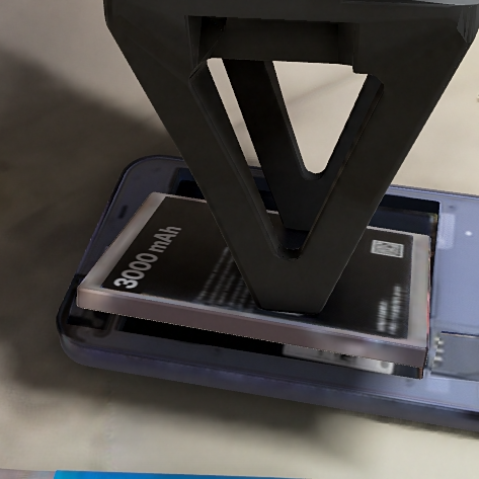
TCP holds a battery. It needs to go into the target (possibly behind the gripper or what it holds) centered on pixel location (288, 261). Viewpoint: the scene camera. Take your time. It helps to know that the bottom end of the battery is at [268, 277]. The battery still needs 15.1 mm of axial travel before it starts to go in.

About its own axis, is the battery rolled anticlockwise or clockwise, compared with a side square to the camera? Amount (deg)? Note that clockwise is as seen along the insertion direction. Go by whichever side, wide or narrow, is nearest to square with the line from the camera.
clockwise, 6.3°

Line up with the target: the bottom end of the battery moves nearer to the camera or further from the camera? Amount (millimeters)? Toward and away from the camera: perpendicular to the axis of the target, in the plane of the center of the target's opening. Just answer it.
further, 19.7 mm

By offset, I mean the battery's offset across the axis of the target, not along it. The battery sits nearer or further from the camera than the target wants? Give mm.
Nearer, 19.7 mm.

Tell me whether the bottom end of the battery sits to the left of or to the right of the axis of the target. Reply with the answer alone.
left

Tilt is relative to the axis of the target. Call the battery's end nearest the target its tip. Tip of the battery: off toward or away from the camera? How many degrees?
Toward, 20.7°

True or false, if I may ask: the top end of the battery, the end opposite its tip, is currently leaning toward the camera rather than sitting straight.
False

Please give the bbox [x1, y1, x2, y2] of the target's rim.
[114, 166, 441, 381]

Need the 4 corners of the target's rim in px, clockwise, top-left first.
[179, 166], [441, 200], [424, 381], [114, 330]

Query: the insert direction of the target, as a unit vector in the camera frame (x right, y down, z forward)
[0.01, 0.71, 0.71]

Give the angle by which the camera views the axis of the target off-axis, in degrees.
43.4°

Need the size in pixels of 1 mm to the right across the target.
3.6

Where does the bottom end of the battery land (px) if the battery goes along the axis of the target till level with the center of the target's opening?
[268, 315]
